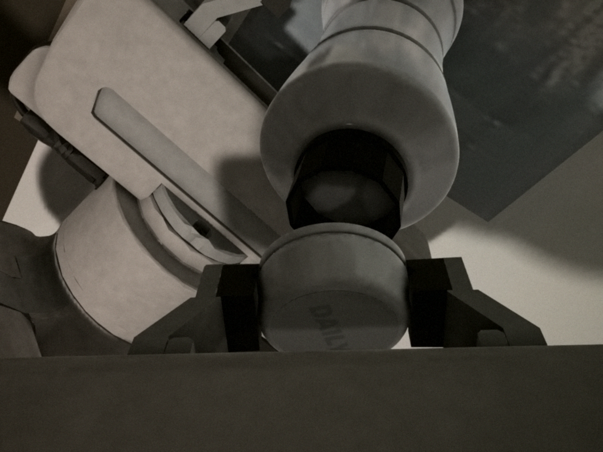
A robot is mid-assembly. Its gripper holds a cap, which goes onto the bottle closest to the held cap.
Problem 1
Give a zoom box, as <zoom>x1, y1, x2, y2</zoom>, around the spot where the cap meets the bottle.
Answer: <zoom>200, 60, 510, 370</zoom>
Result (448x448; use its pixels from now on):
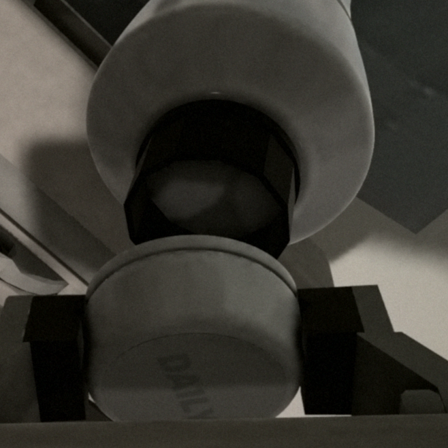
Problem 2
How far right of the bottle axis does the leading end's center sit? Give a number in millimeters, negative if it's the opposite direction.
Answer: +0.8
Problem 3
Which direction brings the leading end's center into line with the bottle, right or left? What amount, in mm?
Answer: Left, 0.8 mm
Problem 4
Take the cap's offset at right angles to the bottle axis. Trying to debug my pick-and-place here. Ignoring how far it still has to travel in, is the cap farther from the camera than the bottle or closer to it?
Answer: Farther
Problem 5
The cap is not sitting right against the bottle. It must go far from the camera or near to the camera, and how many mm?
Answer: Near to the camera, by 2.6 mm.
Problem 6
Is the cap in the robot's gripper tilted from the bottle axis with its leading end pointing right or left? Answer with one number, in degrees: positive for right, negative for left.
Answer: -12
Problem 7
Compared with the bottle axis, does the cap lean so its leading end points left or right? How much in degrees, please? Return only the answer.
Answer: Left, 12°
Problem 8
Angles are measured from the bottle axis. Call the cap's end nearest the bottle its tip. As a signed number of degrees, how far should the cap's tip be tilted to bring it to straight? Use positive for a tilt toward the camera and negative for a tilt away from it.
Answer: -6°
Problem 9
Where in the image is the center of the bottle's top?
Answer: (206, 223)
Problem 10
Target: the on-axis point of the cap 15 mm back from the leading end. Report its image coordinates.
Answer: (193, 371)
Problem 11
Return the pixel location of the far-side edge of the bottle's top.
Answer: (192, 284)
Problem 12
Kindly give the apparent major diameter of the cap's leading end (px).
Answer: 215 px
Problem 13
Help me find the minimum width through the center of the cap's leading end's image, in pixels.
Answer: 135 px
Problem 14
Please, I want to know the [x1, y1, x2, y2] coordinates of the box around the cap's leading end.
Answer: [83, 232, 298, 368]
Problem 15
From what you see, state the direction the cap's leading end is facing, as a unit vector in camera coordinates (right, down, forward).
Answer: [0.00, -0.73, 0.68]
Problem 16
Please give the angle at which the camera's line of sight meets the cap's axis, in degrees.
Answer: 51°
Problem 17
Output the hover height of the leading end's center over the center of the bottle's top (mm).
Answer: 22.2 mm
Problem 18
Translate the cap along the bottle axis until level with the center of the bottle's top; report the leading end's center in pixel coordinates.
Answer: (207, 233)
